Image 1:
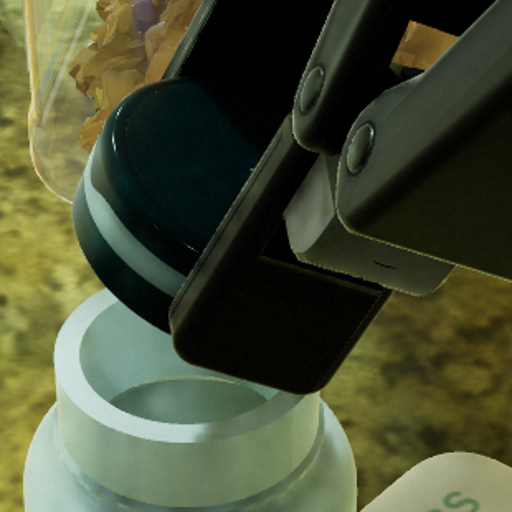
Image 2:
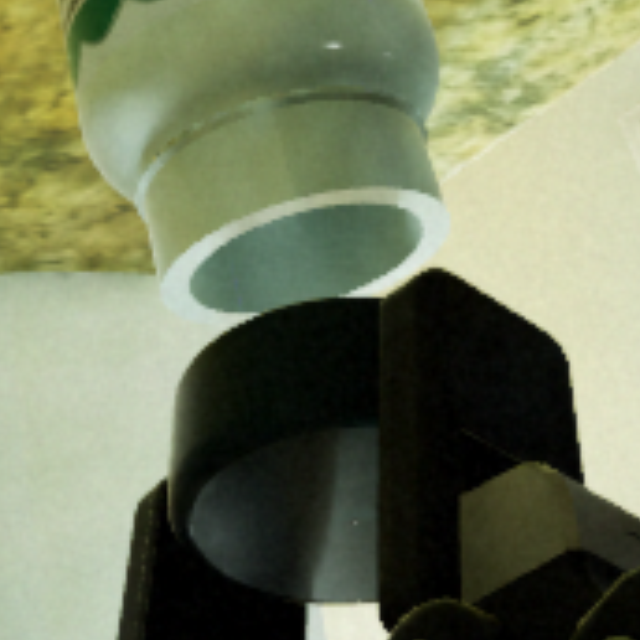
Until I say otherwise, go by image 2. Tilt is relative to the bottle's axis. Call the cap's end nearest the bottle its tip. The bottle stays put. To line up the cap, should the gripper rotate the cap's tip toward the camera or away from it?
Rotate the tip 19° toward the camera.

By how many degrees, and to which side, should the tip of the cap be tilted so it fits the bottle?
10° to the left

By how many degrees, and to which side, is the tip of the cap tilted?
10° to the right

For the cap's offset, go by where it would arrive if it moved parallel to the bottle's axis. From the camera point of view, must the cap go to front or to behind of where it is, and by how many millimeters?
To behind, 4.8 mm

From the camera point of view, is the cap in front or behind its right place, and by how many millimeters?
In front, 4.8 mm

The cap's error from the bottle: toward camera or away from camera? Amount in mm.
Toward camera, 4.8 mm.
